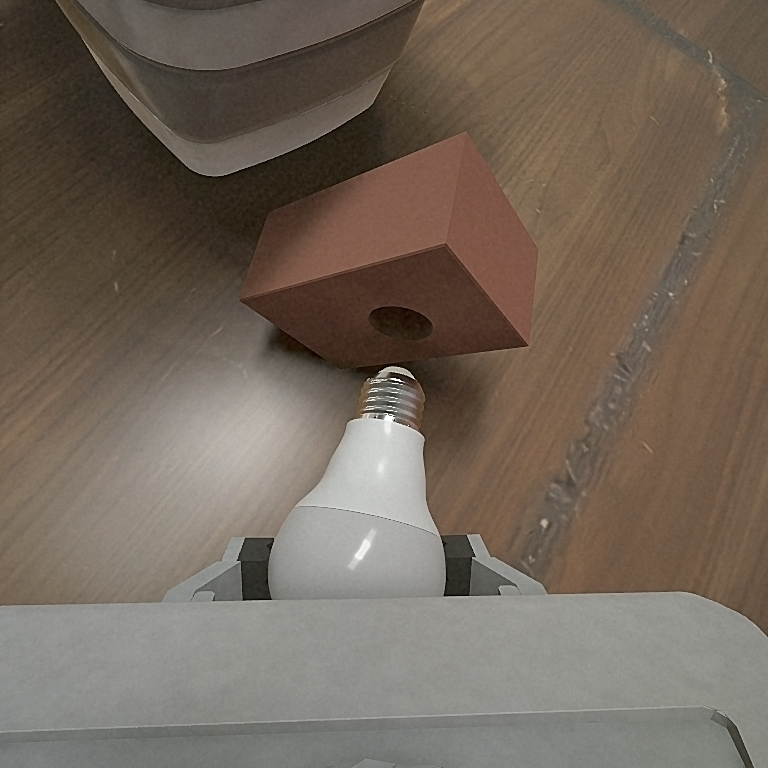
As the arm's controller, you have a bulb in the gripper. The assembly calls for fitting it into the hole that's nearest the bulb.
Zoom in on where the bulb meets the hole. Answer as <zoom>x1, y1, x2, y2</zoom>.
<zoom>200, 280, 590, 670</zoom>
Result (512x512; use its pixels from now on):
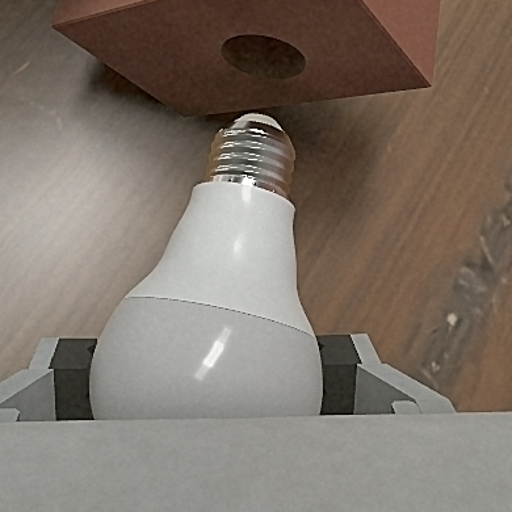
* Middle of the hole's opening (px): [263, 57]
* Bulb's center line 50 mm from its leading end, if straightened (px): [227, 278]
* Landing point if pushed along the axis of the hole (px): [270, 67]

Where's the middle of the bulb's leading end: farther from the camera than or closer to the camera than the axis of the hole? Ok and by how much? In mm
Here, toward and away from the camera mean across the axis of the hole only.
Farther, 5.5 mm

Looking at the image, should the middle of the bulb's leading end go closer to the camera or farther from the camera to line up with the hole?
Closer

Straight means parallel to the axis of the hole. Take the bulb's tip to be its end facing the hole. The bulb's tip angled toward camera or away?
away

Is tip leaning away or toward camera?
away
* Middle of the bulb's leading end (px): [260, 116]
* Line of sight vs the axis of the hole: 61.5°
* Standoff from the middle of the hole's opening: 16.9 mm
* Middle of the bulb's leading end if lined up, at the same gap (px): [252, 107]
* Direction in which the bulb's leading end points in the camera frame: [0.19, -0.90, 0.40]
